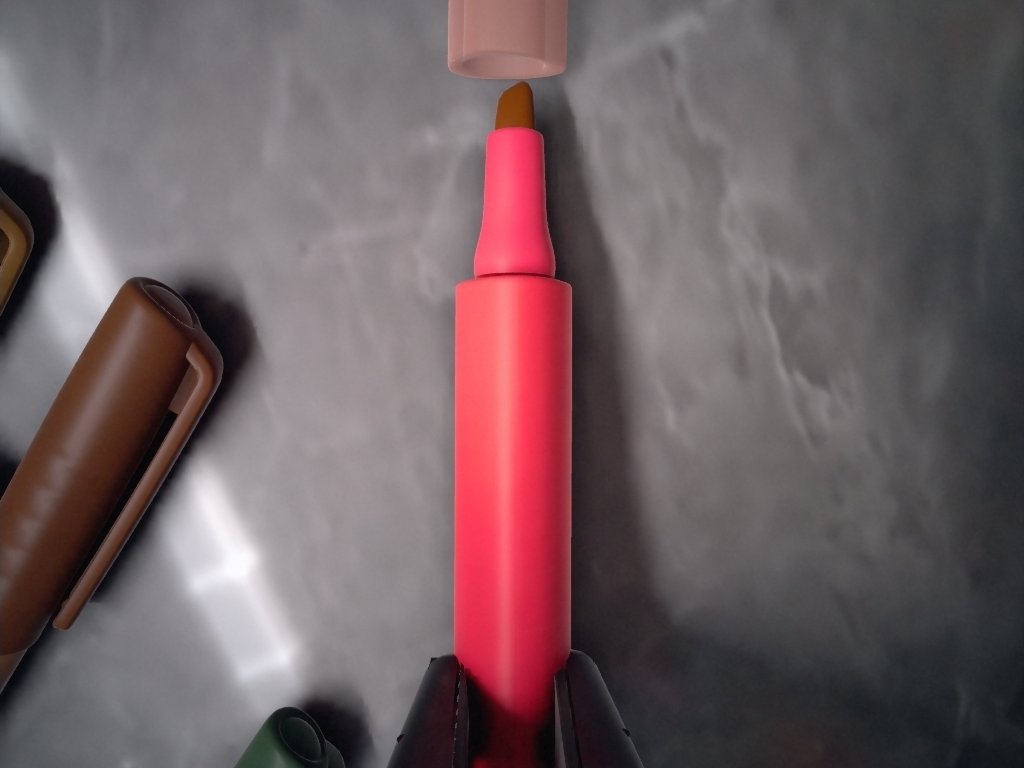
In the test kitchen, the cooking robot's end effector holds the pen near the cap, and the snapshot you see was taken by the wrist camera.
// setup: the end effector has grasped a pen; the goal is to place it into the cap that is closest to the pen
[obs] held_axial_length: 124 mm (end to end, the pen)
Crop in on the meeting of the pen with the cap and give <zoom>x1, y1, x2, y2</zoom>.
<zoom>370, 20, 650, 300</zoom>
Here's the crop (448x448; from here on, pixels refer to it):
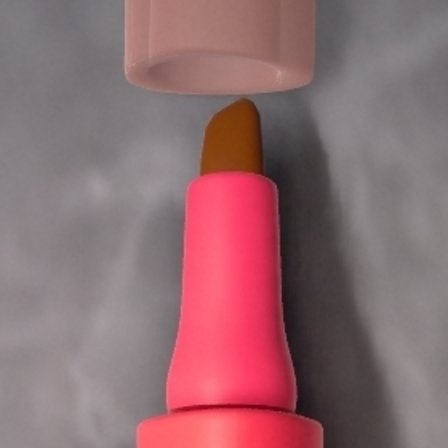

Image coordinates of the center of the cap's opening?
[214, 75]

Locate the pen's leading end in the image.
[238, 97]

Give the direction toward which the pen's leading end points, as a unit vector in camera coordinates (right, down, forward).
[0.00, -1.00, -0.01]

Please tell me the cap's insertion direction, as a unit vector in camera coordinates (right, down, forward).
[0.02, -0.98, -0.18]

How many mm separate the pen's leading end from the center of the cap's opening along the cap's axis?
1.7 mm

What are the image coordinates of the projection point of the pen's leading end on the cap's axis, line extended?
[214, 97]

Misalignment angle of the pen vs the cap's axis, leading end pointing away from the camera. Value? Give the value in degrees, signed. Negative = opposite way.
10
